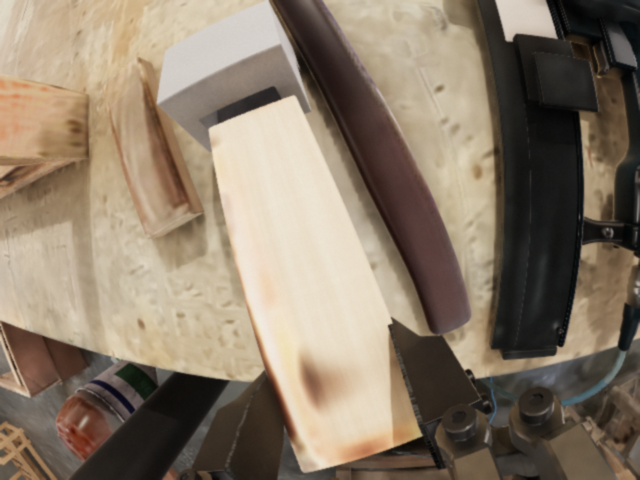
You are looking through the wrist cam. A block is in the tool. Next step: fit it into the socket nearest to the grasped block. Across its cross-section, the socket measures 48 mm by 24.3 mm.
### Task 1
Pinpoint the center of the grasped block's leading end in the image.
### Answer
[257, 124]
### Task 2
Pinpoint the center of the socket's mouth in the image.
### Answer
[243, 114]
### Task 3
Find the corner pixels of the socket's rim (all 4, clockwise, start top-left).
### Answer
[197, 119], [274, 85], [288, 111], [218, 140]
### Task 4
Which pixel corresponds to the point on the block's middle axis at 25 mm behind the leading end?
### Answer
[267, 158]
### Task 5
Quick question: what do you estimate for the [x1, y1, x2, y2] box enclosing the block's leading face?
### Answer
[207, 93, 302, 153]
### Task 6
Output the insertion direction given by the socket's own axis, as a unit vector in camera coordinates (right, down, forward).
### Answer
[-0.23, -0.92, 0.30]
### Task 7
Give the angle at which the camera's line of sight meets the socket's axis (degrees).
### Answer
46.1
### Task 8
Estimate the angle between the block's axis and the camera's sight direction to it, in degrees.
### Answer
44.3
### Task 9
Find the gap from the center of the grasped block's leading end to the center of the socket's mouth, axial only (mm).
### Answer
16.6
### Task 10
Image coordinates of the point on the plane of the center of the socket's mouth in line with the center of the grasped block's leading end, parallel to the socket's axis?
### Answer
[253, 103]
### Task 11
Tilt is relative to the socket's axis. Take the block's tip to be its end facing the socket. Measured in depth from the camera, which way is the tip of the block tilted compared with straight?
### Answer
Away from the camera
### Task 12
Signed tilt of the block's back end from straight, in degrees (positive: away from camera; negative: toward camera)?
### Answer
-4.4°
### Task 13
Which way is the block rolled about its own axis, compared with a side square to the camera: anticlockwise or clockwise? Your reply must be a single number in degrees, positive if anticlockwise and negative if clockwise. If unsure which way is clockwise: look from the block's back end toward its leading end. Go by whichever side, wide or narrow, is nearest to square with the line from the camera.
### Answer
4.7
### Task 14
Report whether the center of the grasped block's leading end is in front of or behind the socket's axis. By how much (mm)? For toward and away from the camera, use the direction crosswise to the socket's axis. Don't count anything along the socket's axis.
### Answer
8.0 mm in front
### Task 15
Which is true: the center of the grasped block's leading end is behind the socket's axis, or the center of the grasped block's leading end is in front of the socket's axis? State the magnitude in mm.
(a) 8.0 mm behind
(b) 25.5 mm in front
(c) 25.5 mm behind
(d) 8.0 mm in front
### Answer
d
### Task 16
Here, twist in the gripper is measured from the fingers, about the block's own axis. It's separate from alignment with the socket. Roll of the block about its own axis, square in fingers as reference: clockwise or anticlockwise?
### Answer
Clockwise
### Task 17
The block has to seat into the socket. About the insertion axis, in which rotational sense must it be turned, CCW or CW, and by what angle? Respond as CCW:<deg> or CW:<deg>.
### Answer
CCW:8.1
